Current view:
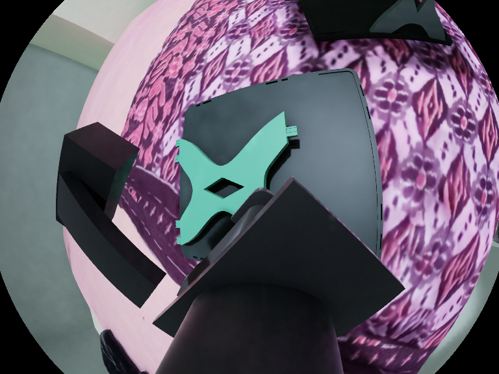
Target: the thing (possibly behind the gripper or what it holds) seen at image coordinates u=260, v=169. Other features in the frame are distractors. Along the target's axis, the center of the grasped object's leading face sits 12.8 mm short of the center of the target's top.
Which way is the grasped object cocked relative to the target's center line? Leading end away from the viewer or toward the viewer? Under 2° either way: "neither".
neither
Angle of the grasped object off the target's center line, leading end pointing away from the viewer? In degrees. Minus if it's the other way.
-1
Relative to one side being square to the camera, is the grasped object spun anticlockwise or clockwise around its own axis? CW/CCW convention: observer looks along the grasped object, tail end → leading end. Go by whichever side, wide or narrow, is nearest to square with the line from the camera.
Anticlockwise
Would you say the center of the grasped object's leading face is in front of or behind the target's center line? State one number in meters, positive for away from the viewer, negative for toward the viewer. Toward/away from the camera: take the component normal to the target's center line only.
0.0241
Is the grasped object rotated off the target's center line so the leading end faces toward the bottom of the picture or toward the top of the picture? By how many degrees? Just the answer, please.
3° up
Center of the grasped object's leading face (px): [226, 188]
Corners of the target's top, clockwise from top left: [185, 108], [355, 66], [379, 275], [181, 257]
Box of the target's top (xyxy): [181, 66, 379, 275]
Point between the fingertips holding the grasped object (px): [270, 224]
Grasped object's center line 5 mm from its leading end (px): [223, 188]
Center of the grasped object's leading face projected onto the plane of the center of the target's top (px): [233, 189]
